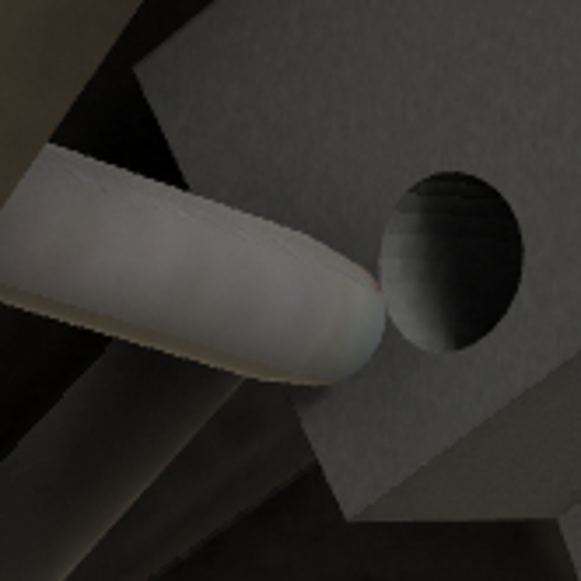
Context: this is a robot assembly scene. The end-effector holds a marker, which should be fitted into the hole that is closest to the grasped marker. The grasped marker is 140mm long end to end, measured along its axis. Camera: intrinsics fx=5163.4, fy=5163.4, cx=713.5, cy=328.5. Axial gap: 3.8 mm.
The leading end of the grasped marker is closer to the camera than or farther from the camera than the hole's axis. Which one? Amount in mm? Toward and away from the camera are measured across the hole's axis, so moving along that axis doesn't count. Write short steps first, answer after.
Leading end at (337, 325), hole at (450, 263)
Gap along the axis ≈ 3.8 mm
Pushed straight in, it lands at (359, 326)
Its miss has a component of 87.7 px farther from the camera
Scale that way ≈ 7.95 px/mm
Offset = 87.7 / 7.95 = 11.0 mm
So: farther, 11.0 mm
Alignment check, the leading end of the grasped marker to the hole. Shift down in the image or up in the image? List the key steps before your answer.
Leading end at (337, 325), hole at (450, 263)
Gap along the axis ≈ 3.8 mm
Pushed straight in, it lands at (359, 326)
Its miss has a component of 67.1 px down in the image
Scale that way ≈ 9.84 px/mm
Offset = 67.1 / 9.84 = 6.8 mm
So: up
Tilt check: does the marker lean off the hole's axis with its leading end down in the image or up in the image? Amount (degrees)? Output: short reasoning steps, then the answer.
Leading end at (337, 325)
50 mm back along its center line: (62, 241)
If it were straight, that would be at (14, 313)
The difference has a component of 74.9 px up in the image
At about 10.72 px/mm, that's 74.9 / 10.72 = 7.0 mm
Its back end leans asin(7.0 / 50) = 8° that way, so its leading end points down in the image
So: down, 8°
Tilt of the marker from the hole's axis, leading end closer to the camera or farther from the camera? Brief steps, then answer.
If it were straight, the marker would be seen about 37° from end-on
It's seen about 32° from end-on
Its back end leans 37 - 32 = 5° closer to the camera, so its leading end points farther from the camera
So: farther
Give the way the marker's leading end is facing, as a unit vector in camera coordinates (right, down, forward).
[0.45, 0.16, 0.88]
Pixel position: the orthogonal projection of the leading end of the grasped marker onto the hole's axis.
(428, 262)
